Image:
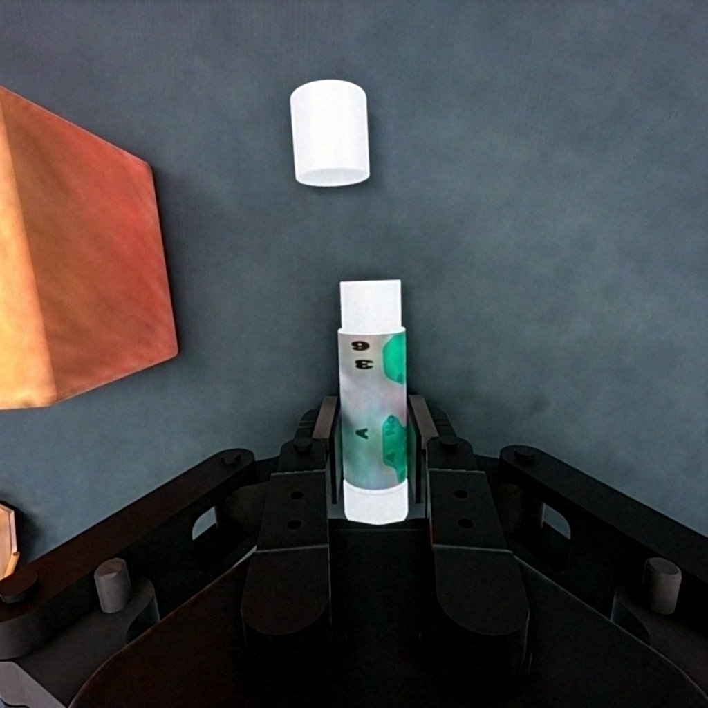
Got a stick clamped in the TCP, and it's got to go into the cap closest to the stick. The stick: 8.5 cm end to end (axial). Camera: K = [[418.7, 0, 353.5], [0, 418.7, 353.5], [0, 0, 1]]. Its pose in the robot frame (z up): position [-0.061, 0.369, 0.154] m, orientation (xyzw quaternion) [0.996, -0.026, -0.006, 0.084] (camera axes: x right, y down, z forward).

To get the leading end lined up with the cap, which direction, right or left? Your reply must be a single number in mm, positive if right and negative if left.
-10.6
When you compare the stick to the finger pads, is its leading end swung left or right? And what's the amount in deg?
0°
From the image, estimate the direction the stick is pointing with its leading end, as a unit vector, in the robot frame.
[0.02, 1.00, 0.00]
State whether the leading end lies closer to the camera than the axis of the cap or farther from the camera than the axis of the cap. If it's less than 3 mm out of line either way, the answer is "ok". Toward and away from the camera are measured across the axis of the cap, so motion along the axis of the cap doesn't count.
ok
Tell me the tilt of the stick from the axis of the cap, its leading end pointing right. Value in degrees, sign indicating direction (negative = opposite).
1
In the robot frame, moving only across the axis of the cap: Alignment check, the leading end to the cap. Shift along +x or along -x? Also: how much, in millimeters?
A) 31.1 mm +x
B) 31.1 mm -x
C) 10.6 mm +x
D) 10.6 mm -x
D
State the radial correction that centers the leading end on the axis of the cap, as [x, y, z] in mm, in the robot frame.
[-10.6, 0.0, 1.5]
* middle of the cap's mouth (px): (332, 177)
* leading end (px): (370, 281)
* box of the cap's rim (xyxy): [301, 169, 364, 185]
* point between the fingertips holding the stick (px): (374, 427)
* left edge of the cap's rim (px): (300, 179)
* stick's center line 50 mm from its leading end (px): (373, 422)
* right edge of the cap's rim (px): (364, 176)
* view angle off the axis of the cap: 77°
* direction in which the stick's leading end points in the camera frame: [-0.03, -0.98, -0.17]
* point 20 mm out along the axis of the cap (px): (336, 241)
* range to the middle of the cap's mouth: 14.6 cm
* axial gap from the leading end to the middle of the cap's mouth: 33.3 mm
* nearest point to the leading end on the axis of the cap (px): (338, 282)
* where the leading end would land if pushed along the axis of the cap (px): (365, 177)
